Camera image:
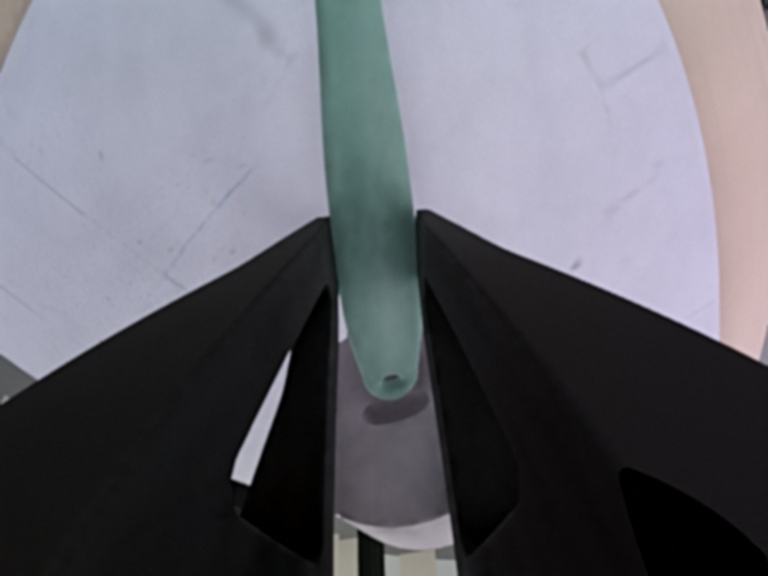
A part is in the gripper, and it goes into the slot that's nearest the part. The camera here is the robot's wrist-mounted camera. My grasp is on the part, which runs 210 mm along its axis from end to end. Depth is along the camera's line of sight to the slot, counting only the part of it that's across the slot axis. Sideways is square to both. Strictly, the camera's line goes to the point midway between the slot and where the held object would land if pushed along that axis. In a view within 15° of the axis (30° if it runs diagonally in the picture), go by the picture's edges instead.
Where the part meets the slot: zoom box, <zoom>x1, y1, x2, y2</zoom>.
<zoom>170, 130, 520, 480</zoom>
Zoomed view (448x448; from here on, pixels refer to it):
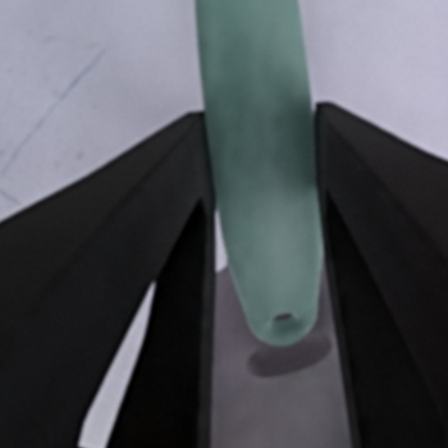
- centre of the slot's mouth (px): (288, 355)
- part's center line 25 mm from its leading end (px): (275, 253)
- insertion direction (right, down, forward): [0.26, 0.71, 0.66]
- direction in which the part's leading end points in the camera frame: [0.09, 0.85, 0.52]
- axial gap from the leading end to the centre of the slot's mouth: 0.23 cm
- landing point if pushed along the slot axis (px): (287, 347)
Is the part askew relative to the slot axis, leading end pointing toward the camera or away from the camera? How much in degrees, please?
6.9° toward
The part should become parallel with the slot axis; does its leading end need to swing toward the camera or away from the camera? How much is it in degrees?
6.9° away
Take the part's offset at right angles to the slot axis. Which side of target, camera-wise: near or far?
Far.
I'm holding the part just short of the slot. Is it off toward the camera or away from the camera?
It's off away from the camera.
